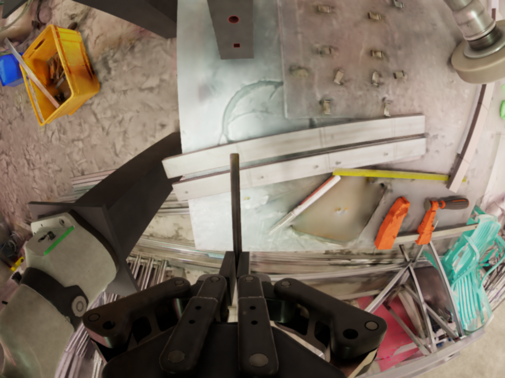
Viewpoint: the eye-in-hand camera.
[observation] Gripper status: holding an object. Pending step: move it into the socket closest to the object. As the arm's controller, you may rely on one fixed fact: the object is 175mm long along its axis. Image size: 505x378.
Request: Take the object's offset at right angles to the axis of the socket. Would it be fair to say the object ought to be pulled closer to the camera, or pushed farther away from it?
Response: pulled

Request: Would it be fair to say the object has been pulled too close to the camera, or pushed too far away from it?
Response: pushed

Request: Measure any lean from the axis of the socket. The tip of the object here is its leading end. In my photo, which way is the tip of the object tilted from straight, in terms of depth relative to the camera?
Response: Toward the camera

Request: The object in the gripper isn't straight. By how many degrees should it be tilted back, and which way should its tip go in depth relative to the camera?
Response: 11°, tip away from the camera

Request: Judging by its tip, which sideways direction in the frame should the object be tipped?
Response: Right

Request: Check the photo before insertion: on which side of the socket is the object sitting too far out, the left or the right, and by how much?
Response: The right, 3 mm

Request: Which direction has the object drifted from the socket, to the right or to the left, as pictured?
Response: It has drifted to the right.
